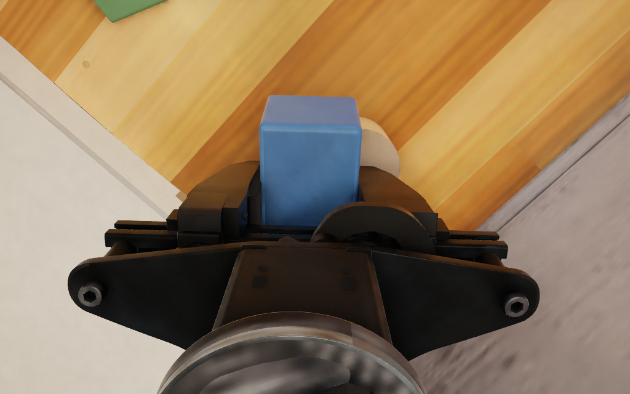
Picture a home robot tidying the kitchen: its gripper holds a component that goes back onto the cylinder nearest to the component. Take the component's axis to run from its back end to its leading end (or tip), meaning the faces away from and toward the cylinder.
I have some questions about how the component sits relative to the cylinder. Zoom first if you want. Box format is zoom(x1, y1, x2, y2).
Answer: zoom(200, 40, 460, 300)
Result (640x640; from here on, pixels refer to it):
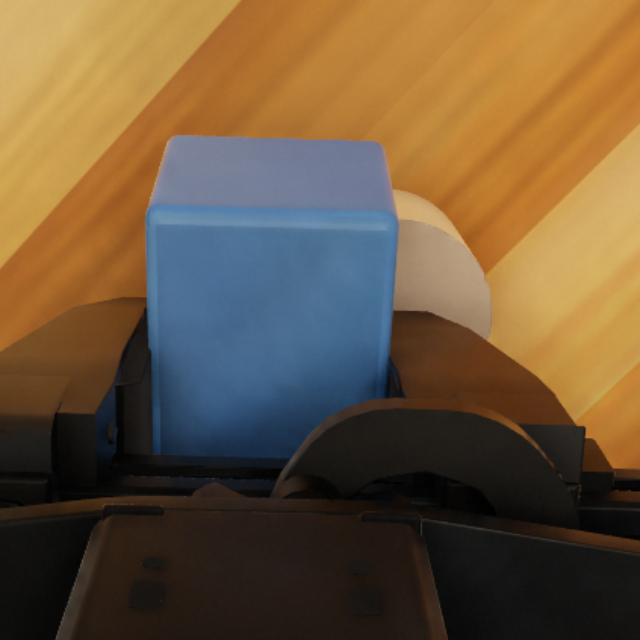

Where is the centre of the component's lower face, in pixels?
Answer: (271, 343)

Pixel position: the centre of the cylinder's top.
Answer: (394, 316)

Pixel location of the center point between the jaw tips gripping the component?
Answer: (269, 380)

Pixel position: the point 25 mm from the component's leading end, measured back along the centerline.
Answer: (267, 428)

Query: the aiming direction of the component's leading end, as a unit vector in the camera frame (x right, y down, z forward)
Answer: [0.01, -0.45, 0.89]

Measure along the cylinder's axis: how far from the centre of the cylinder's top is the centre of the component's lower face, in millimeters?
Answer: Can't tell exactly when looking along the axis: roughly 0 to 9 mm. A side view would help.

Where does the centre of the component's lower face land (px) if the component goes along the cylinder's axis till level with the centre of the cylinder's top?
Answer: (272, 333)

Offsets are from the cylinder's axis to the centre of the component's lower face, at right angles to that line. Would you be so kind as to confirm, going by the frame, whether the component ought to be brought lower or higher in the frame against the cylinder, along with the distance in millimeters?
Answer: Higher, 3 mm

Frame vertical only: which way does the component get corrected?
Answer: Toward the top

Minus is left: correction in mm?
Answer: 18 mm

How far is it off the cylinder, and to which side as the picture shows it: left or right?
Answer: 18 mm to the left

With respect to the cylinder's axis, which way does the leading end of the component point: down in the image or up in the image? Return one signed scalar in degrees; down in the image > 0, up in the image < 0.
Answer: -10
